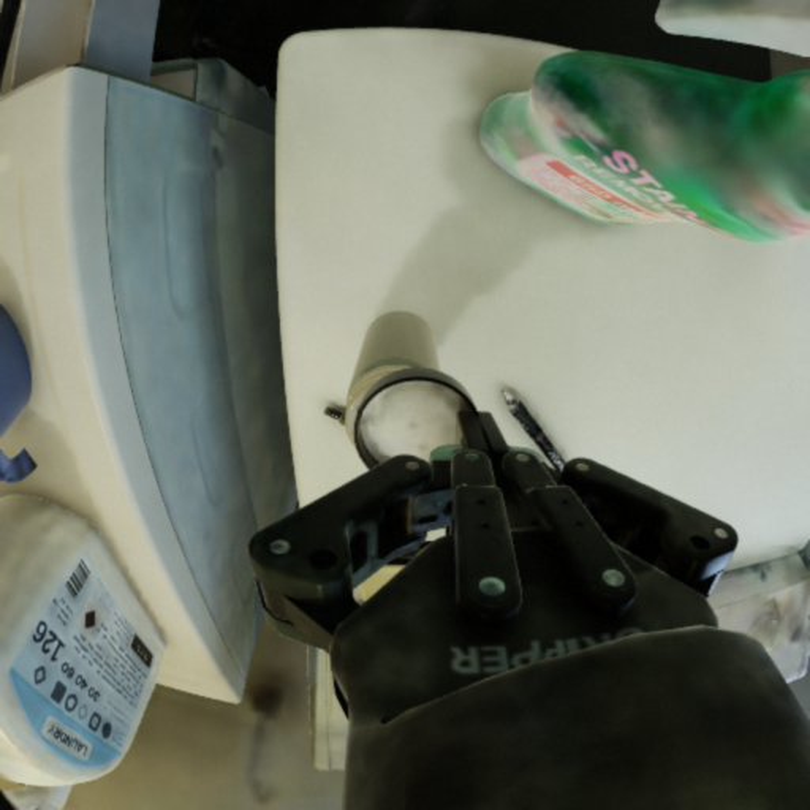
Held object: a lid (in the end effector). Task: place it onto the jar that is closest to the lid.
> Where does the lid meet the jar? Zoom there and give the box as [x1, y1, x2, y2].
[280, 280, 510, 510]
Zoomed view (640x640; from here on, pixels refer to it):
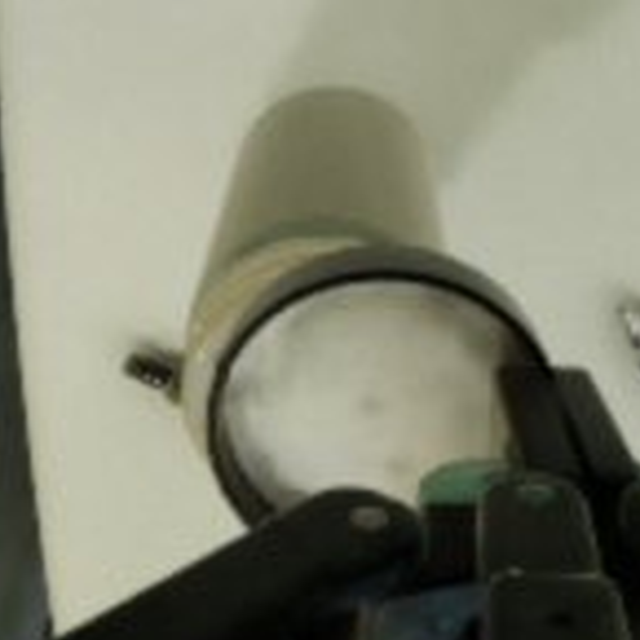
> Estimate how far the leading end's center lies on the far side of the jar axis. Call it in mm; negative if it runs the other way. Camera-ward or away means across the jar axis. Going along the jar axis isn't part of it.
-2.9
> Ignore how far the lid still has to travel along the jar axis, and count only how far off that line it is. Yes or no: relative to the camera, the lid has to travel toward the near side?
No
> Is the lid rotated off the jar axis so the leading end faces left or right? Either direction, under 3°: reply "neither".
neither
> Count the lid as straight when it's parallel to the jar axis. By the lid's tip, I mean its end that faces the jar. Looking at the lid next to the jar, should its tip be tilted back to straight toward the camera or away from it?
Its tip should be tilted back toward the camera.
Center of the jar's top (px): [320, 407]
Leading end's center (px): [383, 400]
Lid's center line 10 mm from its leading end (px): [385, 429]
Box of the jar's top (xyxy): [181, 280, 460, 519]
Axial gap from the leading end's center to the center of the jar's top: 2.8 mm
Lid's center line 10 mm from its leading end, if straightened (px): [385, 435]
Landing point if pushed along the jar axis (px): [383, 391]
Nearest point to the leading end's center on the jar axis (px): [319, 416]
